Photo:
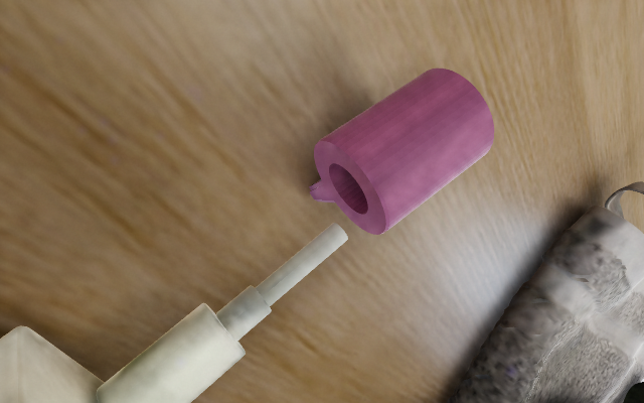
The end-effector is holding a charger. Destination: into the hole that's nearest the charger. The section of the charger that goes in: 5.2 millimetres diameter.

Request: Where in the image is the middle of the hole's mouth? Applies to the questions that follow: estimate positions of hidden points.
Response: (347, 189)
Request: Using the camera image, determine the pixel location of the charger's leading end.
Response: (340, 231)
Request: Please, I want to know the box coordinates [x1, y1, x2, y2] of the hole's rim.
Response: [328, 163, 368, 214]
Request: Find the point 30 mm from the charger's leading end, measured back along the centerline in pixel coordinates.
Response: (188, 358)
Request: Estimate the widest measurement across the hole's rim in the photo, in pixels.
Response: 60 px
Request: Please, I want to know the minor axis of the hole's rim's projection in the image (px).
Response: 22 px
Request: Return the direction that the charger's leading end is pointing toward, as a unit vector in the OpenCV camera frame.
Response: [0.75, -0.60, 0.29]
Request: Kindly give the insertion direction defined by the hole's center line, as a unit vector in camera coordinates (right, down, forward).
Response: [0.78, -0.55, 0.30]
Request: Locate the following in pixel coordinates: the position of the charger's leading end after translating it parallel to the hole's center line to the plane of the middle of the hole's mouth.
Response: (366, 211)
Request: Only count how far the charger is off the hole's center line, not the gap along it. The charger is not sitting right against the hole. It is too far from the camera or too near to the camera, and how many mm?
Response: Too near to the camera, by 1.0 mm.
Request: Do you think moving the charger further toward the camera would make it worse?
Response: Yes
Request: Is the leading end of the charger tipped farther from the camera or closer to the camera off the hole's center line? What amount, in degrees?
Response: closer, 1°
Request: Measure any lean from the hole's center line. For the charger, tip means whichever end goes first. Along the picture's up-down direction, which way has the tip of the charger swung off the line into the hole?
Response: Upward
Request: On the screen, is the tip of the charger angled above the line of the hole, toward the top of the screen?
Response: Yes
